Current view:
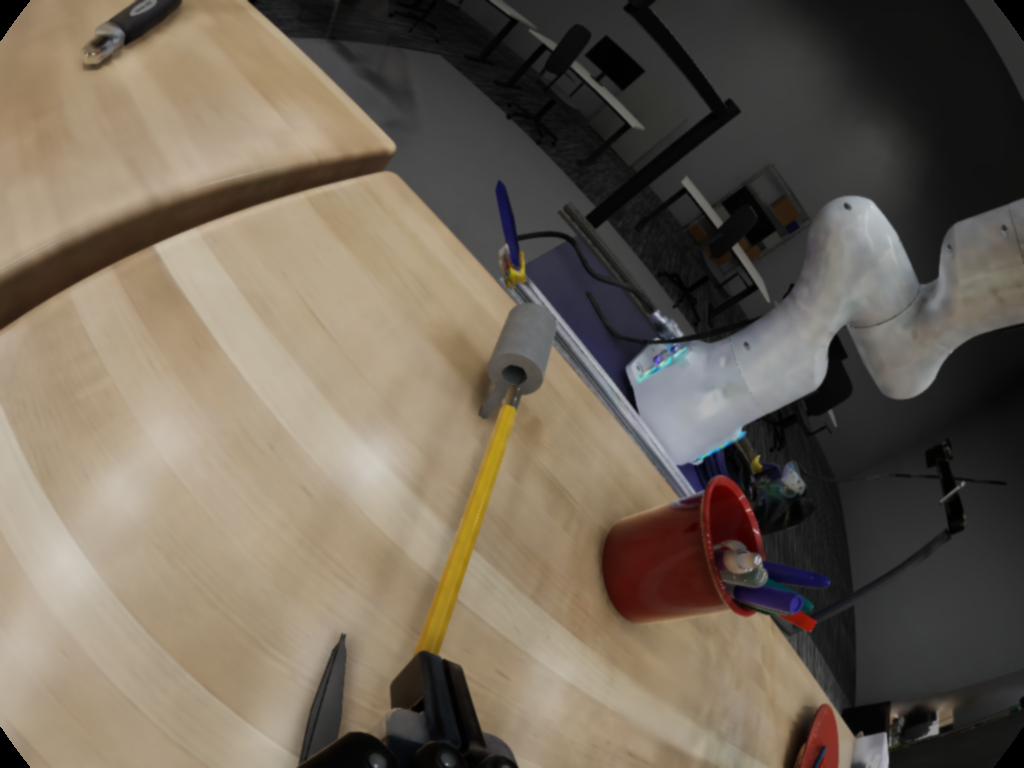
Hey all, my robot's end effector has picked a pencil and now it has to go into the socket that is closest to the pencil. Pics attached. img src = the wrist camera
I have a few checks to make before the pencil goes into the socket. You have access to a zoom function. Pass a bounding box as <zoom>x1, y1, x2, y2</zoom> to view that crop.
<zoom>450, 340, 560, 450</zoom>
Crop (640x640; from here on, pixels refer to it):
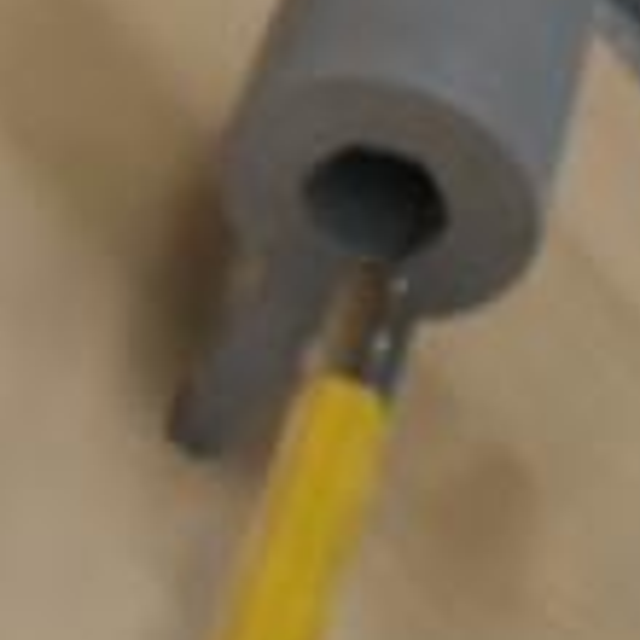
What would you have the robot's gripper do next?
Move the pencil 2.8 mm left and 2.3 mm away from the camera. Then slide it straight in.
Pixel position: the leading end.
(384, 284)
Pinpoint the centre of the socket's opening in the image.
(376, 204)
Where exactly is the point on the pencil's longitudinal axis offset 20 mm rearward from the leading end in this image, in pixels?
(326, 457)
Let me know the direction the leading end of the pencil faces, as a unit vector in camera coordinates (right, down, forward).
[0.23, -0.67, 0.71]
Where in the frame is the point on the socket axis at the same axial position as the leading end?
(347, 291)
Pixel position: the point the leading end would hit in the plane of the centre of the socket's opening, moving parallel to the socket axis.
(412, 196)
